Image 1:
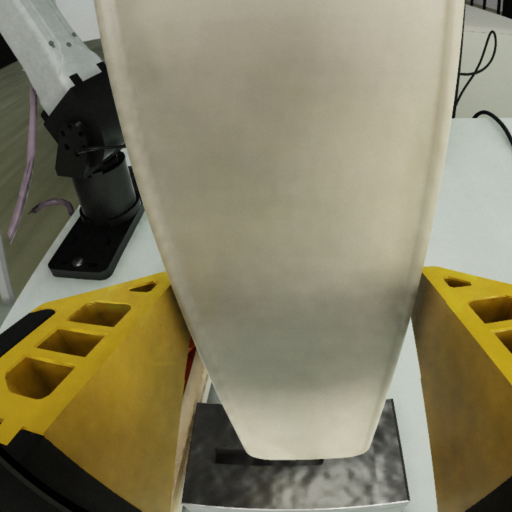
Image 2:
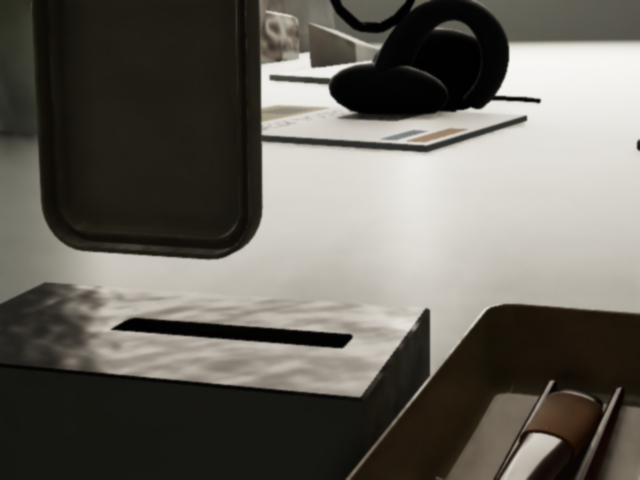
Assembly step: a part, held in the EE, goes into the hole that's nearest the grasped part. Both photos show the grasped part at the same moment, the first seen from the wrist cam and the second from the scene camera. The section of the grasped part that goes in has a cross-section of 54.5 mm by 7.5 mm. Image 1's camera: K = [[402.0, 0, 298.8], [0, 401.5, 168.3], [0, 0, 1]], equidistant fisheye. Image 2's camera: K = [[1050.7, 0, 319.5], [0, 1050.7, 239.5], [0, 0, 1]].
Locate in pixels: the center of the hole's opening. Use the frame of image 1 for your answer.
(266, 457)

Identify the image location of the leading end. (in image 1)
(307, 453)

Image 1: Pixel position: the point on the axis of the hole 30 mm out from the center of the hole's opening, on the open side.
(259, 435)

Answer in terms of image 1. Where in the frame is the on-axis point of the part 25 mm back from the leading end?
(306, 436)

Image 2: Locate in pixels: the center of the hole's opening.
(230, 332)

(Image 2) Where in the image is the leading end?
(152, 253)

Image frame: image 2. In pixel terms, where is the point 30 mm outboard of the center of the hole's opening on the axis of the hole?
(225, 204)

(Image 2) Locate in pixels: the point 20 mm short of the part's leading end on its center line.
(150, 169)

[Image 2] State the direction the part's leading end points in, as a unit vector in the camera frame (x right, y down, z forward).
[0.00, 0.98, 0.17]

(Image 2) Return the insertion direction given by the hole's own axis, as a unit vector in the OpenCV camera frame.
[0.02, 0.97, 0.23]

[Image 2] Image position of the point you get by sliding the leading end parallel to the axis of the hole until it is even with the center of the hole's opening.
(156, 320)

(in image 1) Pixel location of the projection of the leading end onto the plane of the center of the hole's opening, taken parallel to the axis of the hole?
(308, 463)

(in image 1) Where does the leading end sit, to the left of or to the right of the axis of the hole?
Right

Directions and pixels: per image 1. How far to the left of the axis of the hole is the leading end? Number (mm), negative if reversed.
-19.8

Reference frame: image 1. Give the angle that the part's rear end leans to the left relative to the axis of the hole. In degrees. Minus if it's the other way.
0.8

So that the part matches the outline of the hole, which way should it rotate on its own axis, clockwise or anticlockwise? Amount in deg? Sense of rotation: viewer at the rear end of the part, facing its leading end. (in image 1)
0.1° anticlockwise

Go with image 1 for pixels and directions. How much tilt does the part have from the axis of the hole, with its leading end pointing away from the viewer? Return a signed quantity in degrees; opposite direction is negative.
3.3

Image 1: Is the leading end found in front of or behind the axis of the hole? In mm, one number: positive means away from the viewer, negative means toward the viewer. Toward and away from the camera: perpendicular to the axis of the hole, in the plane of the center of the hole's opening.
-7.7

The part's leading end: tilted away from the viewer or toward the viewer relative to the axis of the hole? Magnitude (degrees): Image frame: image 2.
2.9° toward

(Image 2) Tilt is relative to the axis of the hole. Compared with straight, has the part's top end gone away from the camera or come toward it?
Away

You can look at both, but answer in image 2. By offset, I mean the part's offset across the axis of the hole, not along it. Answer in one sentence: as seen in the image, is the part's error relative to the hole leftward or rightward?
Its error is leftward.
